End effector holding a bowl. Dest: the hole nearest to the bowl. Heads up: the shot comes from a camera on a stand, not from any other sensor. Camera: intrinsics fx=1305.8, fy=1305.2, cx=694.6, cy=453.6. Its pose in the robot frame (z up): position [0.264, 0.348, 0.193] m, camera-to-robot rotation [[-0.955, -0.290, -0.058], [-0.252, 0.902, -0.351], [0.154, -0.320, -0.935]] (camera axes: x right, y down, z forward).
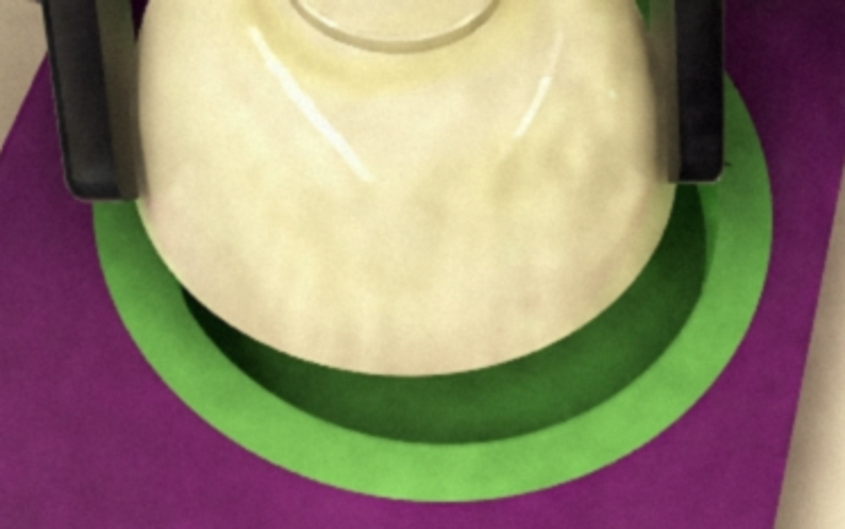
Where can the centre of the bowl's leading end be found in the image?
(412, 145)
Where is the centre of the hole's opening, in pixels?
(446, 187)
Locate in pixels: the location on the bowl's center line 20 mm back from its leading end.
(403, 56)
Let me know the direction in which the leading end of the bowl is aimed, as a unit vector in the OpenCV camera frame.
[-0.13, 0.42, 0.90]
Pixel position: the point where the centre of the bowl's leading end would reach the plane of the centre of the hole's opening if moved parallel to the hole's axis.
(413, 165)
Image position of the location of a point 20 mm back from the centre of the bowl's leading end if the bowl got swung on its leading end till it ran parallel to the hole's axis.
(405, 68)
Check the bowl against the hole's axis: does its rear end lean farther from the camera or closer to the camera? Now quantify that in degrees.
6 deg farther
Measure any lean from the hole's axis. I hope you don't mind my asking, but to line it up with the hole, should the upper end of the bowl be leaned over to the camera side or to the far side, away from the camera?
Camera side
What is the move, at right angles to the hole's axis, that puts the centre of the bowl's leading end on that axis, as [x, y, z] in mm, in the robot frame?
[-6.0, 2.0, 0.0]
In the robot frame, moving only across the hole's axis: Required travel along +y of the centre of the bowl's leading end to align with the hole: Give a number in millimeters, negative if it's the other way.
2.0
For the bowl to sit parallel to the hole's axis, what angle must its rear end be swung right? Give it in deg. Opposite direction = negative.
0
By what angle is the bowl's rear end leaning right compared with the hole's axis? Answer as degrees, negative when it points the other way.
0
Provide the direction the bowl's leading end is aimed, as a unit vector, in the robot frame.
[-0.05, 0.09, -0.99]
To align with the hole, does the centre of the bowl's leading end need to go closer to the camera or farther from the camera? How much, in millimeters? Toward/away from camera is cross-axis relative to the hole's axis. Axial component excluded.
4.1 mm closer
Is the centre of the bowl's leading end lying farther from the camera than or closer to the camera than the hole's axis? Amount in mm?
4.1 mm farther
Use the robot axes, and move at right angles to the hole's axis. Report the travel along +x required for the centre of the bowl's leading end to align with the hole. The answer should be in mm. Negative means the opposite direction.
-6.0
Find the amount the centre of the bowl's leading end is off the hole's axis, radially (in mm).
6.3
